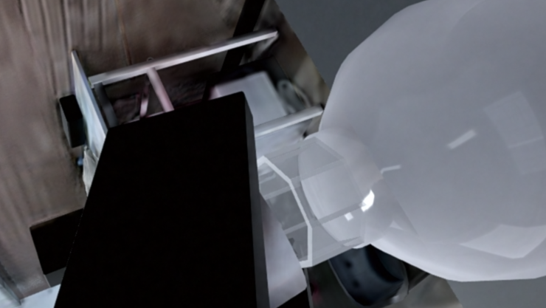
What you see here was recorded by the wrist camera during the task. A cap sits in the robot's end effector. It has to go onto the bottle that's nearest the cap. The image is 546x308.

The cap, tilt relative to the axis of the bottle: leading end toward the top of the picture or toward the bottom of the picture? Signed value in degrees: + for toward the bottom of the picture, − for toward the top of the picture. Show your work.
Leading end at (262, 219)
10 mm back along its center line: (220, 244)
If it were straight, that would be at (219, 237)
The difference has a component of 7.3 px toward the bottom of the picture
At about 5.09 px/mm, that's 7.3 / 5.09 = 1.4 mm
Its tail end leans asin(1.4 / 10) = 8° that way, so its leading end points toward the top of the picture
=> -8
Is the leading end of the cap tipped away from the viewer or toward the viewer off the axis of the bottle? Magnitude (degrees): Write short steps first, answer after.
Leading end at (262, 219)
10 mm back along its center line: (220, 244)
If it were straight, that would be at (219, 237)
The difference has a component of 3.1 px away from the viewer
At about 1.39 px/mm, that's 3.1 / 1.39 = 2.2 mm
Its tail end leans asin(2.2 / 10) = 13° that way, so its leading end points toward the viewer
=> 13 degrees toward
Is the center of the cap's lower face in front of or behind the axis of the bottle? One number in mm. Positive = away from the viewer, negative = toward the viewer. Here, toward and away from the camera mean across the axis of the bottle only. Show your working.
Leading end at (262, 219), bottle at (278, 213)
Gap along the axis ≈ 5.5 mm
Pushed straight on, it lands at (285, 210)
Its miss has a component of 7.9 px toward the viewer
Scale that way ≈ 1.88 px/mm
Offset = 7.9 / 1.88 = 4.2 mm
=> -4.2
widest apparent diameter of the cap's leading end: 159 px
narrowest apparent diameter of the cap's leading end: 22 px
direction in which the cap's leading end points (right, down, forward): [0.87, -0.48, 0.12]
